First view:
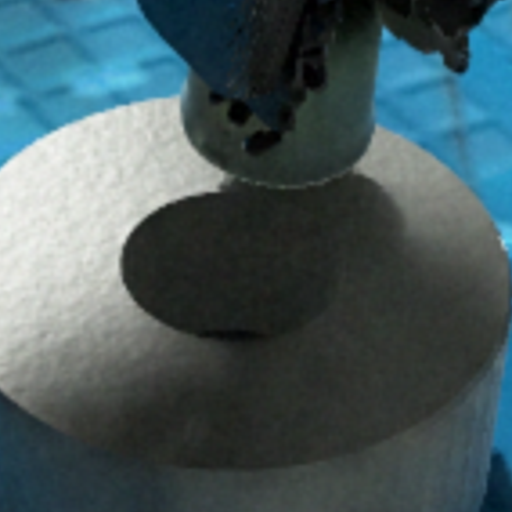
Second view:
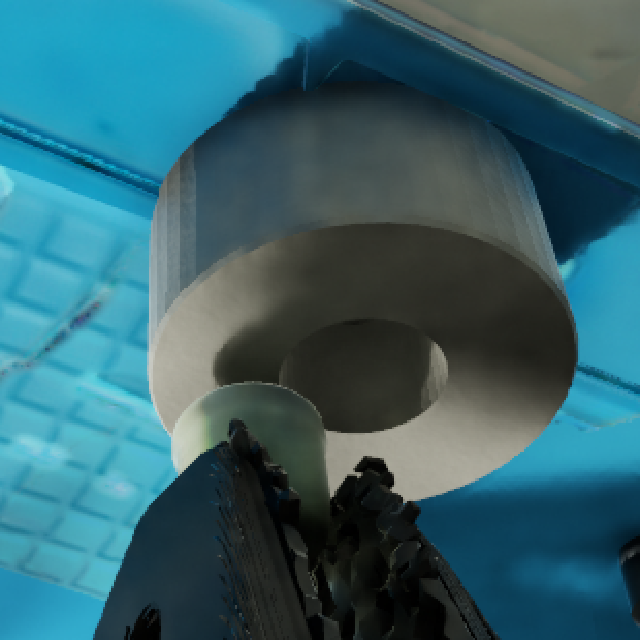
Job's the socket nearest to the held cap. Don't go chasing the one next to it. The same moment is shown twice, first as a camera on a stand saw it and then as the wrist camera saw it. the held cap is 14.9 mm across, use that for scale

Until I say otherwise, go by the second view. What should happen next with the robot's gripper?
Tilt the held cap's back end 2.6° to the left and 4.1° away from the viewer, pivoting on its leading end. Shift the held cap 11.5 mm to the right and 1.9 mm toward the viewer. Then guide it straight in.
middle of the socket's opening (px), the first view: [233, 262]
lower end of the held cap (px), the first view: [277, 120]
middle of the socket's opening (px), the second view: [362, 378]
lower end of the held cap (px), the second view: [248, 438]
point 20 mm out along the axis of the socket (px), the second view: [388, 559]
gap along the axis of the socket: 4.6 mm
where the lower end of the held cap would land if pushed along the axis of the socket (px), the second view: [246, 400]
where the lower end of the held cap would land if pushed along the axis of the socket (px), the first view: [276, 167]
